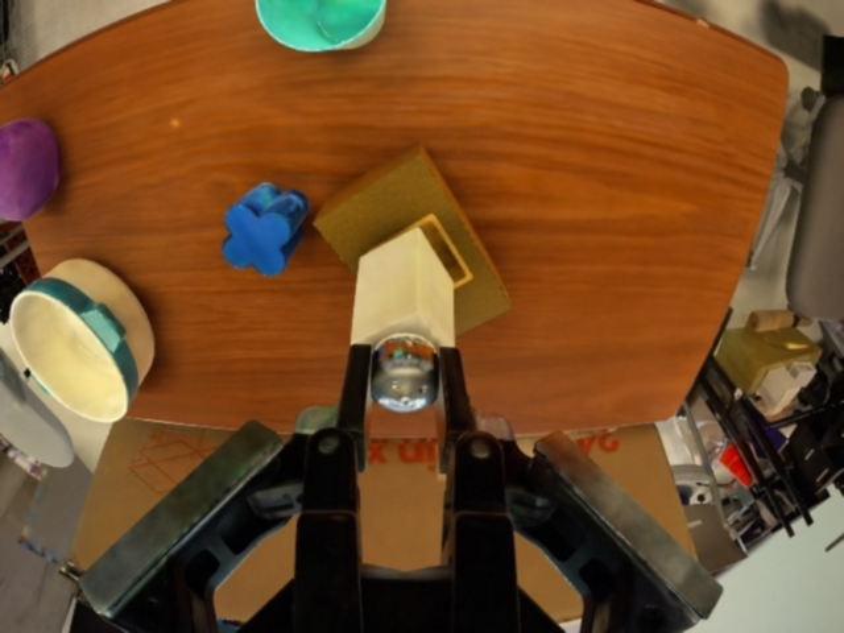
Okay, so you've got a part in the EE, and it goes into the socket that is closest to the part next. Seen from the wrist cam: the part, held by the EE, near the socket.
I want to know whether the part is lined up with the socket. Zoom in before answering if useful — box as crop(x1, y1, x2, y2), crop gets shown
crop(280, 180, 570, 470)
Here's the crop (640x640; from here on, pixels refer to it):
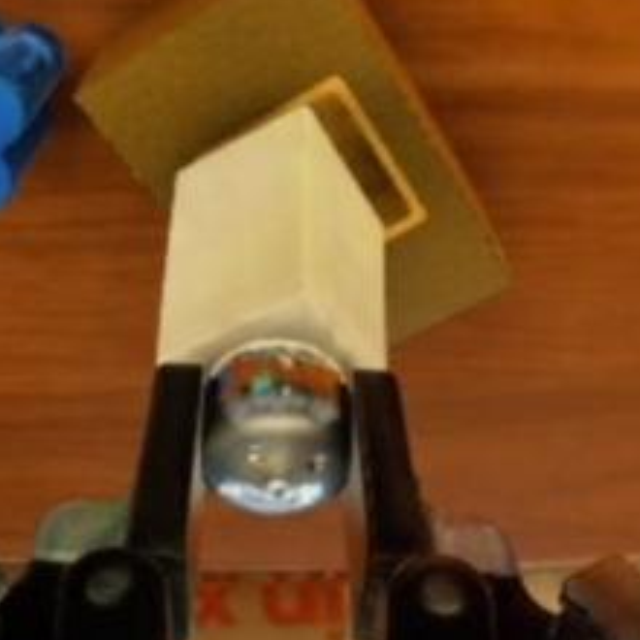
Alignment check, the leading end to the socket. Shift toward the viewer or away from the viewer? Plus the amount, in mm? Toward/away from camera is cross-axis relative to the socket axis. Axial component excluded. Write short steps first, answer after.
Leading end at [281, 198], socket at [312, 189]
Gap along the axis ≈ 11.6 mm
Pushed straight in, it lands at [282, 174]
Its miss has a component of 14.8 px toward the viewer
Scale that way ≈ 4.0 px/mm
Offset = 14.8 / 4.0 = 3.7 mm
=> 3.7 mm away
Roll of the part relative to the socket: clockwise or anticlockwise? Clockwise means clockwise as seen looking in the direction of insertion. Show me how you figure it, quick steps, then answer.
Across its leading end, its midline runs from [218, 230] to [347, 165]
Matched to the socket, that would run from [220, 232] to [346, 163]
So it's rolled about 2° clockwise
=> Clockwise
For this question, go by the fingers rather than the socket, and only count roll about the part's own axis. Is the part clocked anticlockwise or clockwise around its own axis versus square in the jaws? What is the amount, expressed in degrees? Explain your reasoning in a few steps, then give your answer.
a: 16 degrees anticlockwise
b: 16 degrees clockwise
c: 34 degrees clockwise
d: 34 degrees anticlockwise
Across its leading end, its midline runs from [218, 230] to [347, 165]
Square in the fingers, that would run from [206, 194] to [356, 203]
So it's rolled about 34° anticlockwise
=> d
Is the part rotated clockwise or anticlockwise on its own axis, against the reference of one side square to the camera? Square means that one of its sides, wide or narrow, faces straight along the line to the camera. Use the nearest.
Anticlockwise
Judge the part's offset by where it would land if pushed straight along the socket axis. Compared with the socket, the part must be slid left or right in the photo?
Right
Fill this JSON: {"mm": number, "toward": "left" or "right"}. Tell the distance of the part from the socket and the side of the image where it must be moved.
{"mm": 6.7, "toward": "right"}
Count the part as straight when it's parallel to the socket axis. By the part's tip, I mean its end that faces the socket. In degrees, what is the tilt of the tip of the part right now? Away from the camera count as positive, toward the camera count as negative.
-4°
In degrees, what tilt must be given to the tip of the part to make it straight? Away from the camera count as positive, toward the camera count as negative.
+4°
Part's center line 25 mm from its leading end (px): [280, 267]
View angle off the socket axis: 27 degrees
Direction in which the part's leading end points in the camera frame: [-0.02, -0.61, 0.79]
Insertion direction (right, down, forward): [-0.02, -0.56, 0.83]
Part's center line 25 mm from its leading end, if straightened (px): [280, 259]
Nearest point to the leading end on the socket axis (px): [313, 213]
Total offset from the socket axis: 7.7 mm
